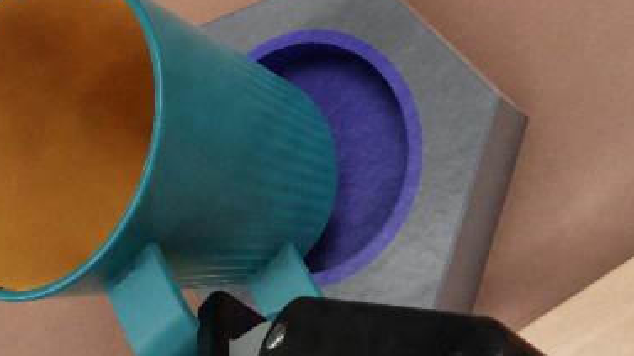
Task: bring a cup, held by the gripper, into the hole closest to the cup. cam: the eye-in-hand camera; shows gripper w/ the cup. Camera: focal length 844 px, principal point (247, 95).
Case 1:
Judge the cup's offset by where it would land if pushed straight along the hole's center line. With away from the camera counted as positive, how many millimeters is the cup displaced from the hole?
16.3 mm
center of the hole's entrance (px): (297, 155)
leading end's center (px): (246, 178)
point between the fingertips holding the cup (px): (220, 353)
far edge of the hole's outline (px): (206, 130)
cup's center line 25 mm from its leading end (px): (202, 167)
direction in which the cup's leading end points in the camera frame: [0.53, 0.21, 0.82]
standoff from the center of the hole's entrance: 0.2 mm
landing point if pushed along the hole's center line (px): (246, 178)
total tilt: 0.4°
